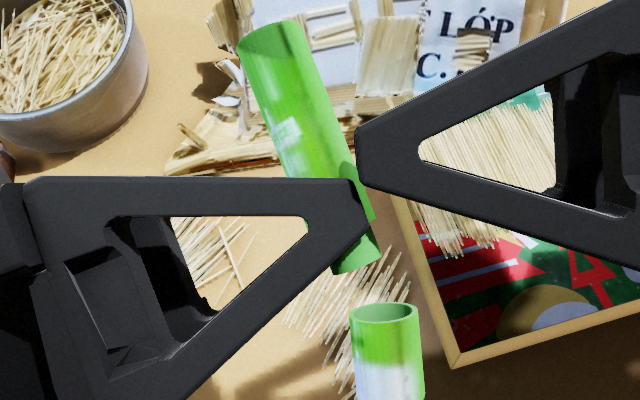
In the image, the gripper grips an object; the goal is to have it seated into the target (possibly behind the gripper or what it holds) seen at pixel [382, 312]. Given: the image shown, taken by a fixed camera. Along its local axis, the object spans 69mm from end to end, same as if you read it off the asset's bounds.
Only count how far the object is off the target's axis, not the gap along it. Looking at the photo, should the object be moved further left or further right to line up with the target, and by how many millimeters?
Further right, 5.6 mm
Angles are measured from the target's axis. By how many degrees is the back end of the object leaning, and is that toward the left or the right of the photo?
15.8°, toward the left.
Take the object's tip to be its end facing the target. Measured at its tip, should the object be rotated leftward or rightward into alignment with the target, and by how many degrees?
Leftward, 15.8°
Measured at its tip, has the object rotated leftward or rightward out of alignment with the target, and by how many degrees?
Rightward, 15.8°
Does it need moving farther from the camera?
No.
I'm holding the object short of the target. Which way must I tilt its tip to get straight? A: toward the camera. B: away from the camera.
B
